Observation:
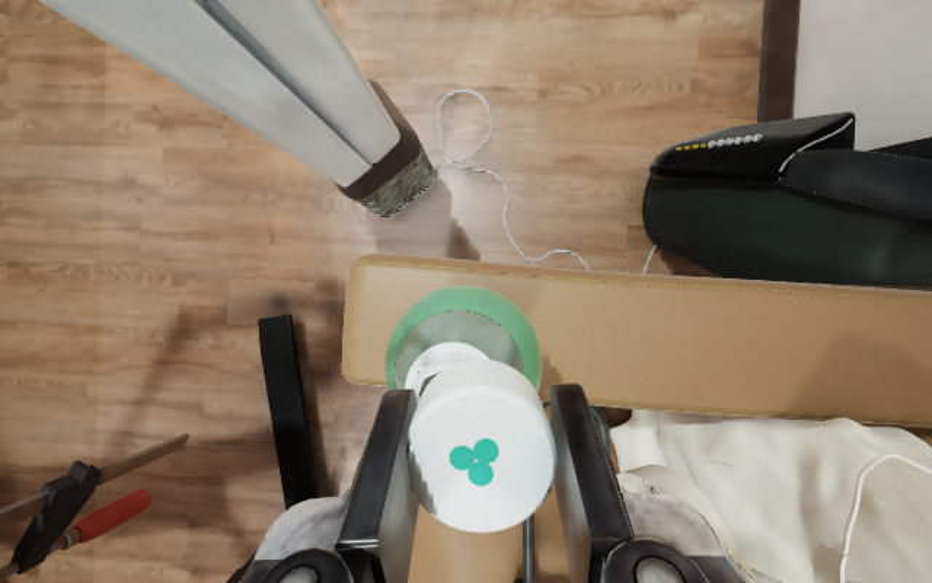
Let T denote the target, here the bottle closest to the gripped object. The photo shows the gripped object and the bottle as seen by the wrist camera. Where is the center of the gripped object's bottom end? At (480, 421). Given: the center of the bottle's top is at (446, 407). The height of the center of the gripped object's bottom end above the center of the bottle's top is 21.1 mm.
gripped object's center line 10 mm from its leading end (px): (480, 441)
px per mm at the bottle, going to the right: 3.5
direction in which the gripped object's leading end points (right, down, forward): [0.03, -0.12, 0.99]
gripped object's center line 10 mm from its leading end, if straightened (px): (479, 437)
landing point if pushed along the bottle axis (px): (481, 397)
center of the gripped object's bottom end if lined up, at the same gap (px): (437, 433)
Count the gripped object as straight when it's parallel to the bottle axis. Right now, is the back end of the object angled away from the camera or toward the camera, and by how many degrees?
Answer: Away from the camera, 5 degrees
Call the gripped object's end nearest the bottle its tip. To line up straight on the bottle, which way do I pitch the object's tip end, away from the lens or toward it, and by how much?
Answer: Away from the lens, 5°
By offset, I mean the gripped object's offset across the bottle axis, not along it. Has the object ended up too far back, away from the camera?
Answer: No
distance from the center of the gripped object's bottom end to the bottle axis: 0.0105 m
